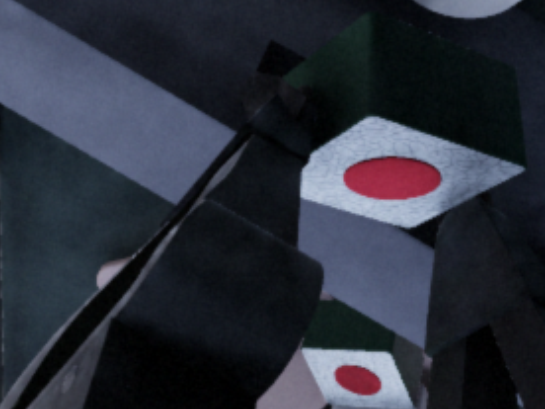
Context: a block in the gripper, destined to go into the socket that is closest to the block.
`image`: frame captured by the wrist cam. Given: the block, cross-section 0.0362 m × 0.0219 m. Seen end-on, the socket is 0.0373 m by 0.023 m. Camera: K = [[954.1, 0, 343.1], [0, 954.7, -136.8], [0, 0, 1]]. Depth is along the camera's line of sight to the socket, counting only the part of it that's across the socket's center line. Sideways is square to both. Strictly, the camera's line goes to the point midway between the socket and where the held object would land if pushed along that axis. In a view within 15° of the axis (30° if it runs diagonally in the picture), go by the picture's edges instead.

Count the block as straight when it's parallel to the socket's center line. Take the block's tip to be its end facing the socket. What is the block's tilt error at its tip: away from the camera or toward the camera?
The tip is off by 3.0° away from the camera.
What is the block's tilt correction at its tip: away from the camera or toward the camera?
The tip needs 3.0° toward the camera.
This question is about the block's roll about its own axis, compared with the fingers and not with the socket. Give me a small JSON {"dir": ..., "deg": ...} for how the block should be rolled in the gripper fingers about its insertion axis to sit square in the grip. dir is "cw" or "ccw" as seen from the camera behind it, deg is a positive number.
{"dir": "cw", "deg": 16.1}
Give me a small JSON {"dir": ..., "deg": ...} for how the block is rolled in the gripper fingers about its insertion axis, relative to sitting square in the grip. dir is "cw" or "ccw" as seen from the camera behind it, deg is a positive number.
{"dir": "ccw", "deg": 16.1}
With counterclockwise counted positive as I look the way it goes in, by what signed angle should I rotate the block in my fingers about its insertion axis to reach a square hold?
-16.1°
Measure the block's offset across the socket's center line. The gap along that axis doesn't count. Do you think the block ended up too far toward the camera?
Yes
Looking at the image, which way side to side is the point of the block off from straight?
Left
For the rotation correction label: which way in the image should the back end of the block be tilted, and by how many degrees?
Left, 9.1°
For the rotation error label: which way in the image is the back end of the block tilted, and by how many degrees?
Right, 9.1°
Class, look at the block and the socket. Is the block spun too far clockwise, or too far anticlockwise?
anticlockwise
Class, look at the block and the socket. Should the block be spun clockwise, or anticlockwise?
clockwise
